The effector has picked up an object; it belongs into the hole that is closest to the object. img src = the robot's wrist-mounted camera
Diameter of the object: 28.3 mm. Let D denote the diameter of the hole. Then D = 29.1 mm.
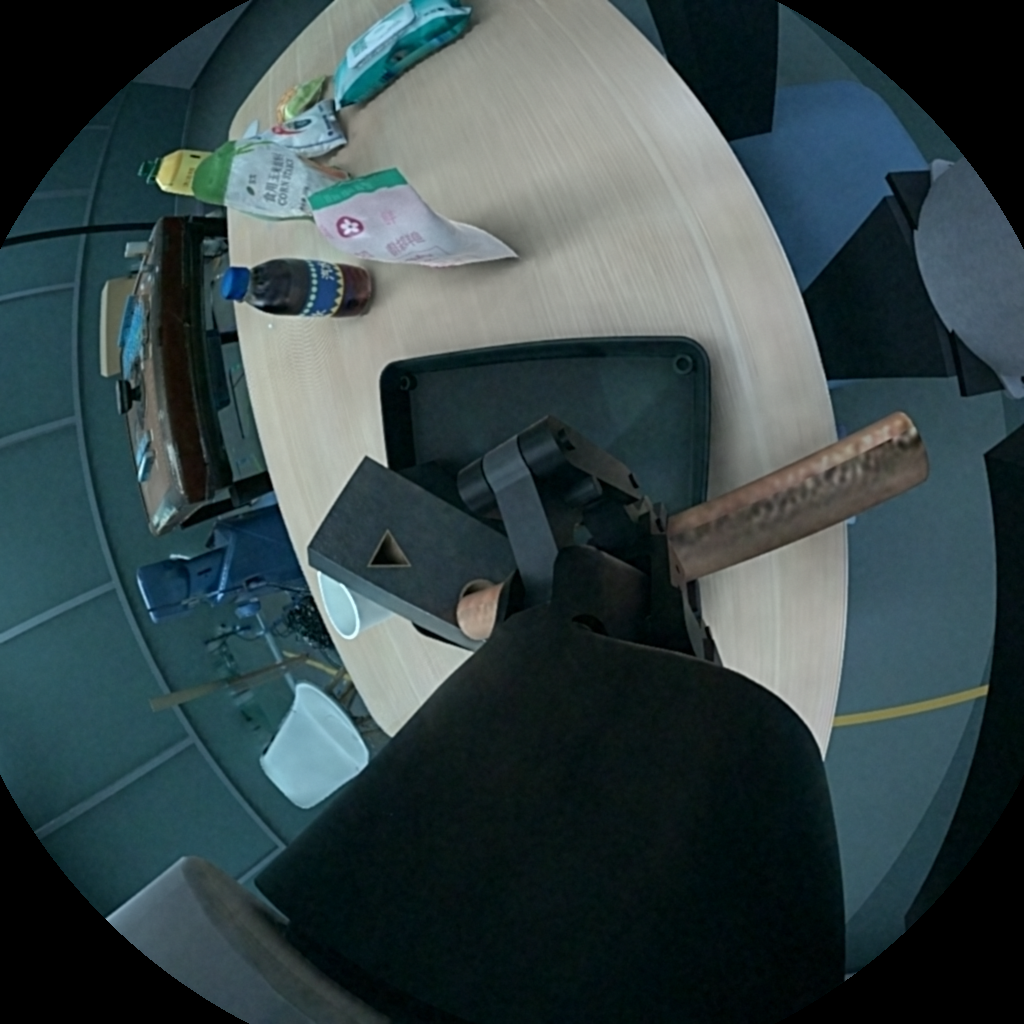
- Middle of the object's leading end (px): (474, 617)
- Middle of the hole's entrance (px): (482, 603)
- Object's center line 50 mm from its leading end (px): (536, 598)
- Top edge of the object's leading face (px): (466, 595)
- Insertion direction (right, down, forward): [-0.45, 0.35, 0.82]
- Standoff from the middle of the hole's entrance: 0.0151 m
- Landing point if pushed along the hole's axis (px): (465, 620)
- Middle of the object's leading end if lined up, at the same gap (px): (492, 600)

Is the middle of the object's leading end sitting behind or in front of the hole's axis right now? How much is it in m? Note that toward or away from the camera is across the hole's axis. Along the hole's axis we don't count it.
In front, 0.0155 m

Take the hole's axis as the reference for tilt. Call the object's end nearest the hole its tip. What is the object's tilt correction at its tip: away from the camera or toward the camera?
The tip needs 20° away from the camera.

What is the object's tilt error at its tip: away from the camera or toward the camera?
The tip is off by 20° toward the camera.
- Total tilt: 20 degrees
